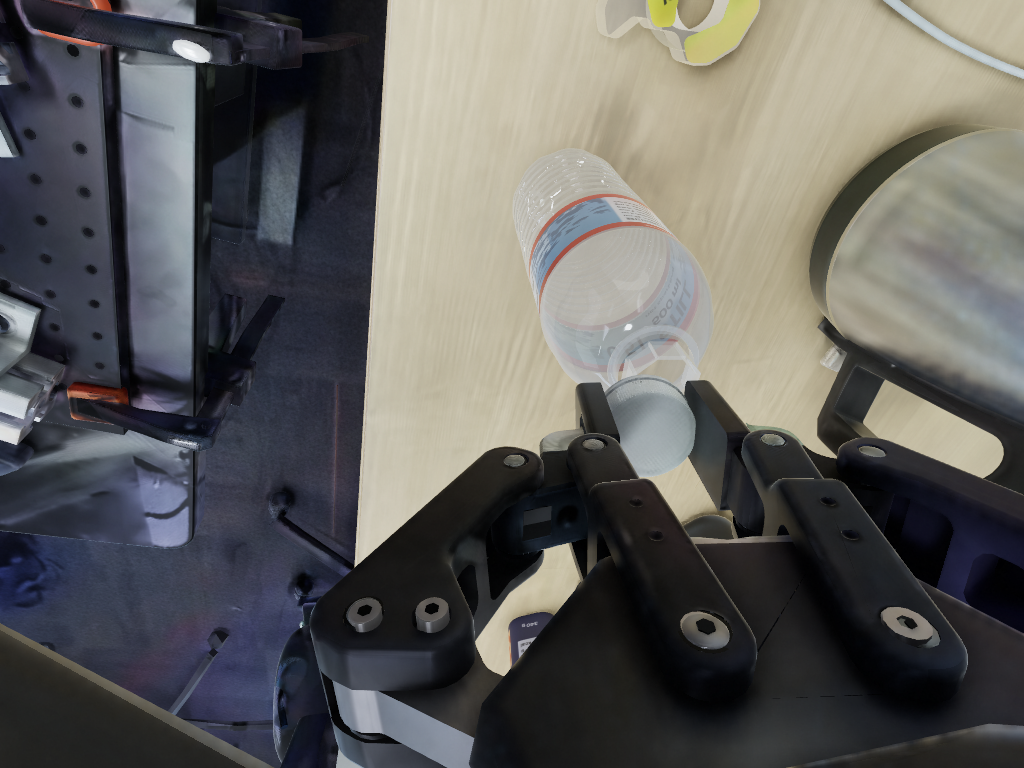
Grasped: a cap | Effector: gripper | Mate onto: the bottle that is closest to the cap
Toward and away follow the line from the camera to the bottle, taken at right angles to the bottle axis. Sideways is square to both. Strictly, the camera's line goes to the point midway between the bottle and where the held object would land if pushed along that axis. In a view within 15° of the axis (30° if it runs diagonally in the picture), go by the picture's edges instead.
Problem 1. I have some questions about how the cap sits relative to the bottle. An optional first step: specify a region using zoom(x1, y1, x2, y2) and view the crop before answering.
zoom(520, 290, 730, 500)
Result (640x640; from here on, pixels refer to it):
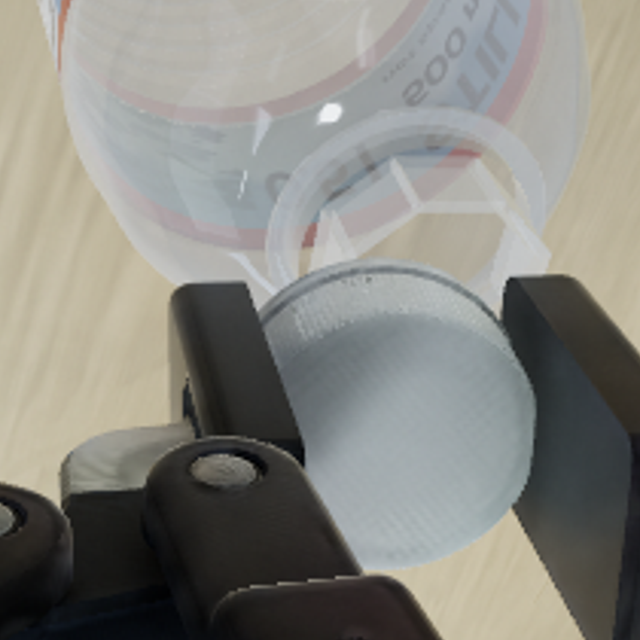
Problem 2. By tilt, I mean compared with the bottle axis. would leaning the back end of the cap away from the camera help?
yes
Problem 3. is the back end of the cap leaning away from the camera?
no
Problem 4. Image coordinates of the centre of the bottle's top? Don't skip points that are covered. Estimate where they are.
[438, 291]
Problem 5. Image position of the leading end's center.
[367, 391]
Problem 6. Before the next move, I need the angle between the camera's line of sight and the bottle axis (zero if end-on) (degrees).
40.4
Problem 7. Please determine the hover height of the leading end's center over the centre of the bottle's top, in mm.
9.3
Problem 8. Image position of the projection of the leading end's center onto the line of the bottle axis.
[467, 345]
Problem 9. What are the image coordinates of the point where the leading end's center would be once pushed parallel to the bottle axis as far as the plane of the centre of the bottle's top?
[343, 335]
